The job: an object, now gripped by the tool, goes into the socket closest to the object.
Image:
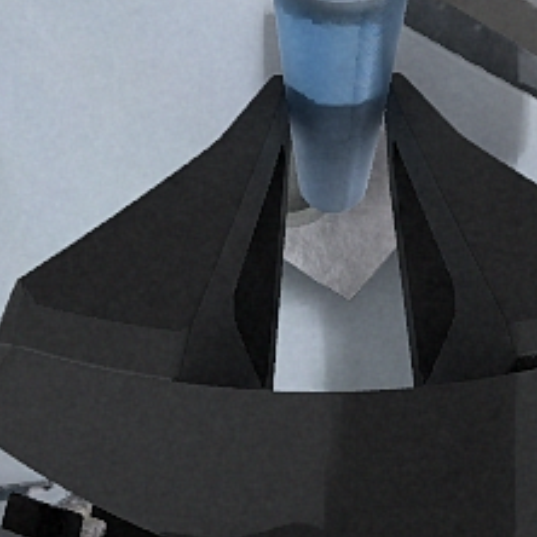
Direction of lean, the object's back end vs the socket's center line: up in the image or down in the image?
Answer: Up
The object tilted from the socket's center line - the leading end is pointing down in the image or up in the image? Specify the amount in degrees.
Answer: Down, 27°
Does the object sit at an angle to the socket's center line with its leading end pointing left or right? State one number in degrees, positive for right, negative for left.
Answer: 3
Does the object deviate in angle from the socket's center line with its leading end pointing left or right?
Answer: Right
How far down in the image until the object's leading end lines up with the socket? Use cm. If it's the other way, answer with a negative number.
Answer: 0.1
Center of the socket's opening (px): (289, 181)
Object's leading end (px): (333, 181)
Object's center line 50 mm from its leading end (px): (335, 121)
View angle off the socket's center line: 9°
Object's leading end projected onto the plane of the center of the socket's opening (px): (331, 178)
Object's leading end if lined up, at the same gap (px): (289, 184)
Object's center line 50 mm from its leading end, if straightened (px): (348, 214)
